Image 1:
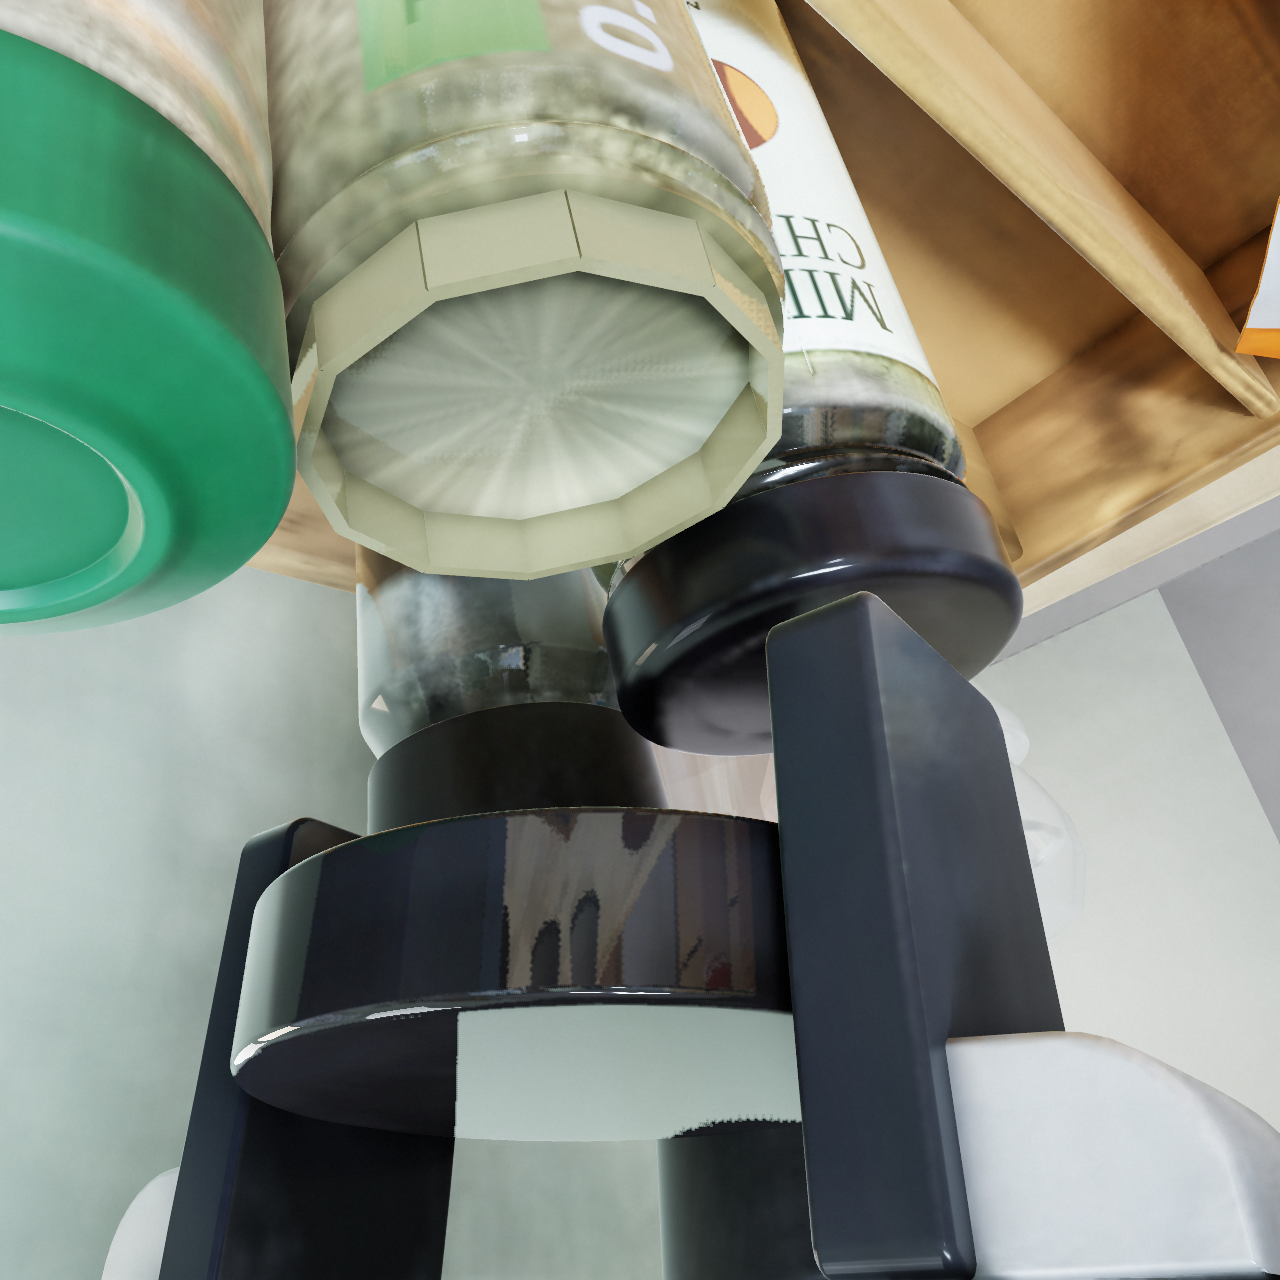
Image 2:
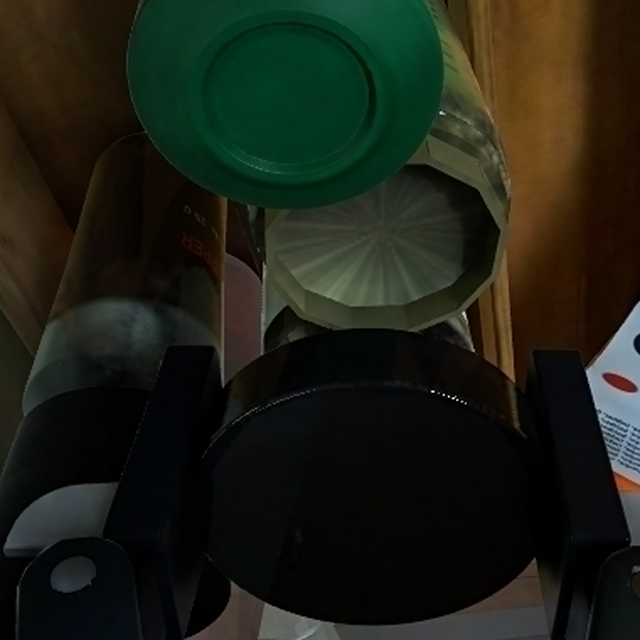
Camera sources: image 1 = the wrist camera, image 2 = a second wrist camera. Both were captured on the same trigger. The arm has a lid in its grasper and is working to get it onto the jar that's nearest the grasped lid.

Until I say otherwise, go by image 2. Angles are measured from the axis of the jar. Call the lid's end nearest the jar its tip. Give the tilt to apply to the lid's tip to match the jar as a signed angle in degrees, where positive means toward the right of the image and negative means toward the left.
-5°
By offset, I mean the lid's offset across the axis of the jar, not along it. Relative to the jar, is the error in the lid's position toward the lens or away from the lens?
Away from the lens
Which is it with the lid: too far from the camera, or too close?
Too far from the camera, 1.6 mm.
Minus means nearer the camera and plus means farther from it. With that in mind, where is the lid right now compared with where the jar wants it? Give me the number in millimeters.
+1.6 mm
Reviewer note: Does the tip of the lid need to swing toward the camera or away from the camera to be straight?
The tip needs to swing 10° toward the camera.
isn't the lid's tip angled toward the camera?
no
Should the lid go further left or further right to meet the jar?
right
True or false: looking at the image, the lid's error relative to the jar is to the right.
False
